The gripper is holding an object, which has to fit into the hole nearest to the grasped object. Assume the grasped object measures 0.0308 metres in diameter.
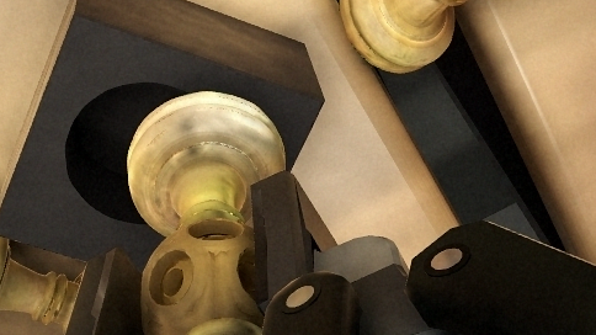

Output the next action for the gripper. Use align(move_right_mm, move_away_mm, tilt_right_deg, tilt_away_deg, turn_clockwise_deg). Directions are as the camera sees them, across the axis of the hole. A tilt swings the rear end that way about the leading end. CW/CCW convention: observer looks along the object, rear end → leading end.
align(-12.3, 4.8, 1, -2, 0)
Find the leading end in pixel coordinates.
[206, 159]
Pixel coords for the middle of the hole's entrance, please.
[145, 155]
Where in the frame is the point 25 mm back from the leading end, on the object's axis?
[211, 230]
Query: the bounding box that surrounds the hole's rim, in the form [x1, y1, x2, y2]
[65, 82, 224, 224]
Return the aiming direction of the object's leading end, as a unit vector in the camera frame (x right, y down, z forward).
[-0.06, -0.42, 0.91]
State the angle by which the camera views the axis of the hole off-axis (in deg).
28
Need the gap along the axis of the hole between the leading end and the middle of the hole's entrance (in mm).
12.2
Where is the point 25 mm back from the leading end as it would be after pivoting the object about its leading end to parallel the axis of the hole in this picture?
[214, 227]
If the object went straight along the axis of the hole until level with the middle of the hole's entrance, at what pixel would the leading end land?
[203, 131]
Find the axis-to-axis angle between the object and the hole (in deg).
2
